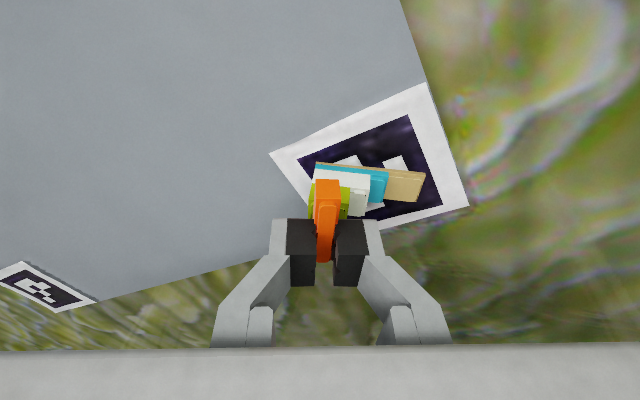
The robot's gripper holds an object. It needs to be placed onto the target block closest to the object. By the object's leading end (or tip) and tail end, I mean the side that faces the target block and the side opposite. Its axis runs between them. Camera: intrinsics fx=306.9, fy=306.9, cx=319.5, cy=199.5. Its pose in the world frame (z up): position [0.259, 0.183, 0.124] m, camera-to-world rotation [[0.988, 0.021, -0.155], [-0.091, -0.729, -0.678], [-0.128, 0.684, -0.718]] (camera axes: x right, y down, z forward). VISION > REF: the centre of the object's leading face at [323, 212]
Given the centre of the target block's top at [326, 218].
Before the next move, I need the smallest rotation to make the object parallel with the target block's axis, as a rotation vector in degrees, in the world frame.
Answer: [0, -9, 0]
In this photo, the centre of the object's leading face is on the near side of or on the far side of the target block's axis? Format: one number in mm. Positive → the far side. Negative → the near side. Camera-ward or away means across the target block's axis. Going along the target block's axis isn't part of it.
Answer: -9
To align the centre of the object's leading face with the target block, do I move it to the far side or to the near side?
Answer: Far side
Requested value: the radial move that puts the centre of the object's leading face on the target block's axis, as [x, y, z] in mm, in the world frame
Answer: [-0.1, -9.0, 0.0]
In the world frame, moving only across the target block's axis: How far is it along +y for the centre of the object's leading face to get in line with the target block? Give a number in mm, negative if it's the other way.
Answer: -9
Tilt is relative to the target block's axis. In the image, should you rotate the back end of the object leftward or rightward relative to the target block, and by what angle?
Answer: Leftward, 9°
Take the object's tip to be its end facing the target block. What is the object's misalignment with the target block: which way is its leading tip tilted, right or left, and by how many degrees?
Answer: Left, 9 degrees
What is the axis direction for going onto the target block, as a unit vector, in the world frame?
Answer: [0.00, 0.00, -1.00]
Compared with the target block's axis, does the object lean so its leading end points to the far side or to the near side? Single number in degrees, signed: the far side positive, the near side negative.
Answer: +1
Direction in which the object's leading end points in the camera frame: [-0.04, -0.68, 0.73]
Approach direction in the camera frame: [0.13, -0.68, 0.72]
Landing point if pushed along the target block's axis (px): [325, 202]
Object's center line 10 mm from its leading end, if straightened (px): [320, 233]
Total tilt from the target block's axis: 9°
